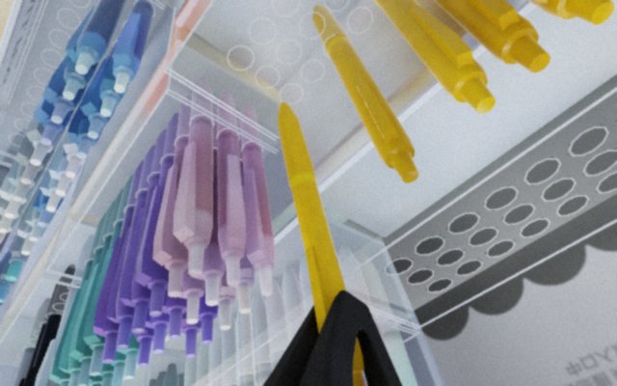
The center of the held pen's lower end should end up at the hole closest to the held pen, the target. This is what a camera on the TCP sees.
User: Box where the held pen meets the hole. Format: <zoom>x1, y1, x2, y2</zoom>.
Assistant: <zoom>230, 60, 330, 160</zoom>
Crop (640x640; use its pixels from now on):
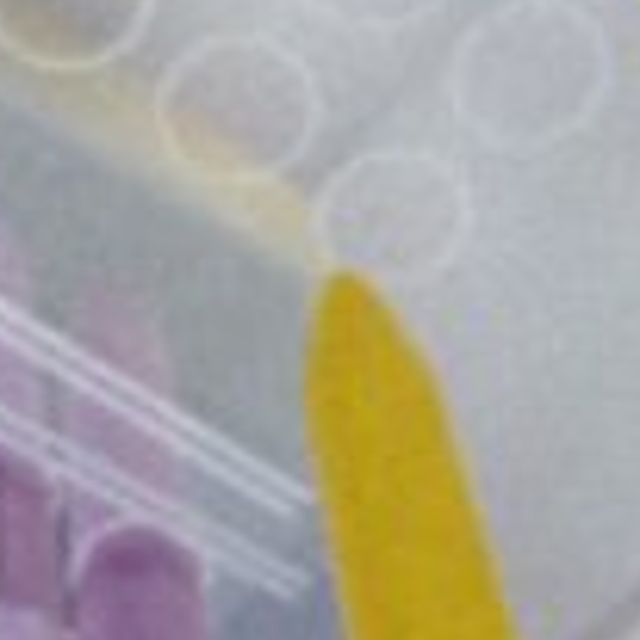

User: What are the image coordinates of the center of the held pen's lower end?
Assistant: x=341, y=278

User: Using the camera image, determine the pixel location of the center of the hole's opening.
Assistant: x=391, y=219

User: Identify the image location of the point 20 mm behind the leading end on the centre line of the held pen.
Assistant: x=386, y=455

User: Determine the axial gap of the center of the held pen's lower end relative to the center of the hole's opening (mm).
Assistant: 4 mm

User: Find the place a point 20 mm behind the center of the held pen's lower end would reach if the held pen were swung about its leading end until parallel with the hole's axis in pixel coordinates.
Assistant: x=374, y=422

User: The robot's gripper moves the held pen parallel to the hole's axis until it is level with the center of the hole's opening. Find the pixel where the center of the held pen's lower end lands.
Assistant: x=335, y=250

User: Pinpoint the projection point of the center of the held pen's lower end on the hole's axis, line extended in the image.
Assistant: x=398, y=246

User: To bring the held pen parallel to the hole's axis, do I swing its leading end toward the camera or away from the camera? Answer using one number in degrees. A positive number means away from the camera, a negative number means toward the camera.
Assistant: 10

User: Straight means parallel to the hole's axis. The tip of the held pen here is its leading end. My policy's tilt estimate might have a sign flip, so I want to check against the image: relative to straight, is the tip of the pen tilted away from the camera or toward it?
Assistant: The tip is tilted toward the camera.

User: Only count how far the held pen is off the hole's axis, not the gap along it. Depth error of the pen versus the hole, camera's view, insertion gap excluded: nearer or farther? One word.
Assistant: farther

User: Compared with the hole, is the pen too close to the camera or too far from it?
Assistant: Too far

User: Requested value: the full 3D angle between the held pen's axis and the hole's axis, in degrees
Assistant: 10°
